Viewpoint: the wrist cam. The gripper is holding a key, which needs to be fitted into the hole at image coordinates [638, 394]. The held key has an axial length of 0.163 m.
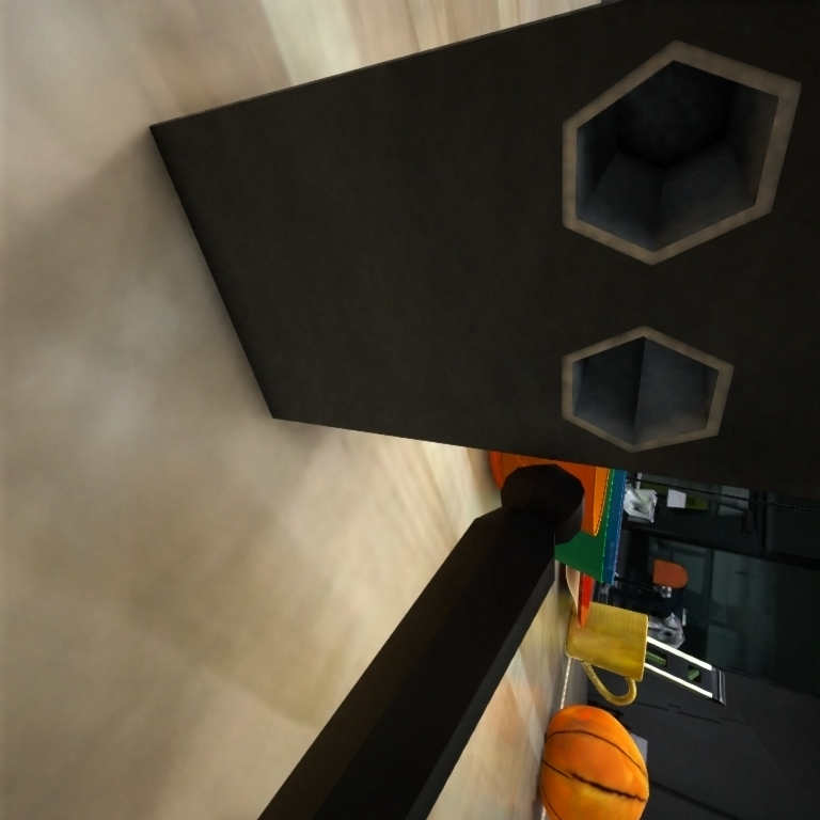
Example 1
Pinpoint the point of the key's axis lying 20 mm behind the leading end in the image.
(468, 618)

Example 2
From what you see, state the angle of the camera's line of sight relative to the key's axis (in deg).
51

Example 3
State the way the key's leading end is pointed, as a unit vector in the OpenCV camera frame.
[0.60, -0.57, 0.56]

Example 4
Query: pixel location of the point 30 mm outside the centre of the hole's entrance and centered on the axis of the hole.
(606, 639)

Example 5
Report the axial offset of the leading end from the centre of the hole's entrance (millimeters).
7.0

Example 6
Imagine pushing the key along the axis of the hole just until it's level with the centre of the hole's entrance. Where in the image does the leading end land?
(567, 444)

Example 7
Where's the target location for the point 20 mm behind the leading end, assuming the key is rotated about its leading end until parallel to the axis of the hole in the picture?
(512, 632)

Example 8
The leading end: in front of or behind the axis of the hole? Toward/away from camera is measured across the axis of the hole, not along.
Behind

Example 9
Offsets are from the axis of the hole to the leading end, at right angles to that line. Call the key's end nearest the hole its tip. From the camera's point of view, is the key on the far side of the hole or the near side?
The far side

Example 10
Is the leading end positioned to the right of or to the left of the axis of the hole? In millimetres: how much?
6.5 mm left

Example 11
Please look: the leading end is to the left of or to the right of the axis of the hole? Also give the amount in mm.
6.5 mm left

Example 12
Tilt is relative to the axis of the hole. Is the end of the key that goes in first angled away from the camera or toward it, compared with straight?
toward

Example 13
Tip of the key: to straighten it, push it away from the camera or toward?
Away

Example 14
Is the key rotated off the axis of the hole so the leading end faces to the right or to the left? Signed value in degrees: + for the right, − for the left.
+12

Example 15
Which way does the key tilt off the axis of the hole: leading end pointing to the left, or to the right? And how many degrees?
12° right

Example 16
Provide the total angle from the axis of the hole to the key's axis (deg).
13
